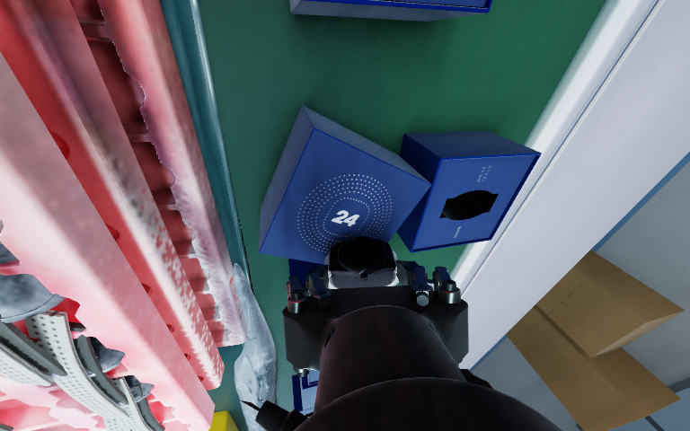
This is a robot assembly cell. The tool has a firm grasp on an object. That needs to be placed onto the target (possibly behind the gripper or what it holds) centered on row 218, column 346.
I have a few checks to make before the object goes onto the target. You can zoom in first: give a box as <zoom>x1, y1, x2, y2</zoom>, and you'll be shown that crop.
<zoom>180, 10, 540, 370</zoom>
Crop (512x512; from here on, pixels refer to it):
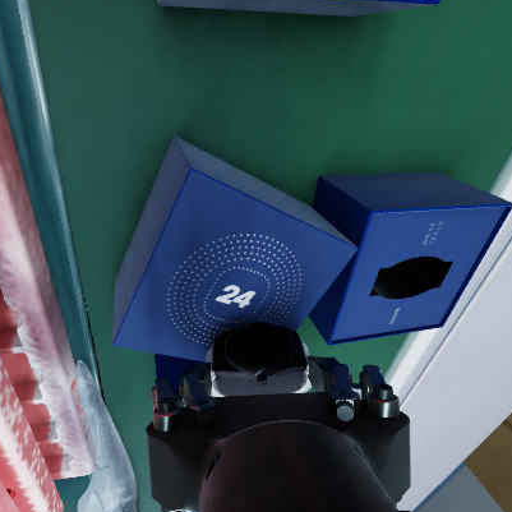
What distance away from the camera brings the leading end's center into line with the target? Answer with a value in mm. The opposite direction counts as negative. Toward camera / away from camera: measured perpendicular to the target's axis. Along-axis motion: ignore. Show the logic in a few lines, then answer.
Leading end at (255, 324), target at (237, 296)
Gap along the axis ≈ 7.1 mm
Pushed straight on, it lands at (252, 317)
Its miss has a component of 25.4 px further from the camera
Scale that way ≈ 1.07 px/mm
Offset = 25.4 / 1.07 = 23.7 mm
Answer: -23.7
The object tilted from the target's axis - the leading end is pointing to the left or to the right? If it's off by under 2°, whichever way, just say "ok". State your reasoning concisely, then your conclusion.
Leading end at (255, 324)
30 mm back along its center line: (259, 358)
If it were straight, that would be at (270, 355)
The difference has a component of 10.7 px to the left
At about 1.61 px/mm, that's 10.7 / 1.61 = 6.6 mm
Its rear end leans asin(6.6 / 30) = 13° that way, so its leading end points to the right
Answer: right
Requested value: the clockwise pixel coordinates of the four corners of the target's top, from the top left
(190, 166), (359, 248), (264, 372), (111, 346)
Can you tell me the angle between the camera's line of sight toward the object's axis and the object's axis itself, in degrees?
45
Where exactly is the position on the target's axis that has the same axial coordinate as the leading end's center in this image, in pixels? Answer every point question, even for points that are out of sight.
(240, 303)
